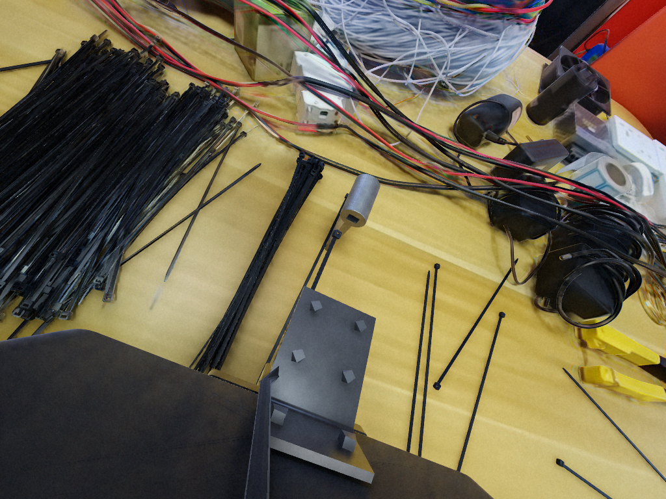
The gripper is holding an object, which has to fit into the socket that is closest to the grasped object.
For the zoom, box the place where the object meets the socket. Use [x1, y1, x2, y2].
[300, 160, 410, 270]
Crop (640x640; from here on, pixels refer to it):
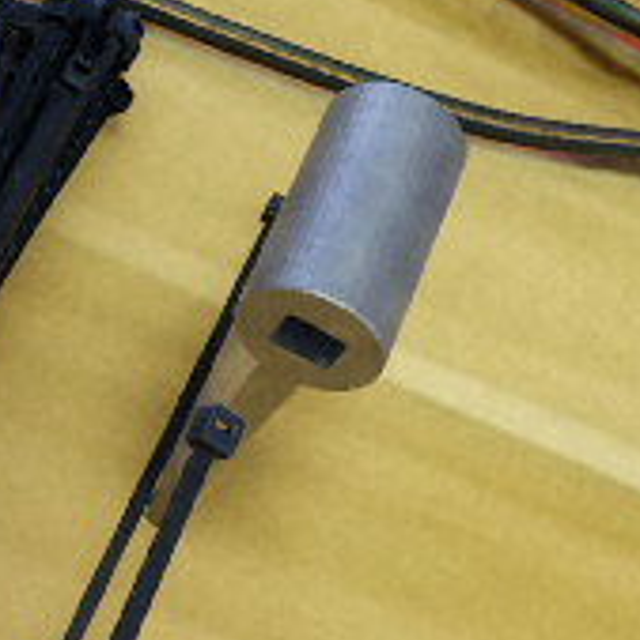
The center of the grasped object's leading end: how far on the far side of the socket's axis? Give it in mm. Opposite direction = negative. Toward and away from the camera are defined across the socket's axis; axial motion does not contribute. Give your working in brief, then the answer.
Leading end at [224, 412], socket at [308, 342]
Gap along the axis ≈ 20.6 mm
Pushed straight in, it lands at [282, 280]
Its miss has a component of 46.7 px to the near side
Scale that way ≈ 4.58 px/mm
Offset = 46.7 / 4.58 = 10.2 mm
So: -10.2
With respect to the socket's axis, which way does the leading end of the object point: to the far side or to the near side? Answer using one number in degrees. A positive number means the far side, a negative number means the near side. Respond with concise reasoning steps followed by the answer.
If it were straight, the object would be seen about 59° from end-on
It's seen about 67° from end-on
Its back end leans 67 - 59 = 8° to the far side, so its leading end points to the near side
So: -8
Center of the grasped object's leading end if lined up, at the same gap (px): [253, 471]
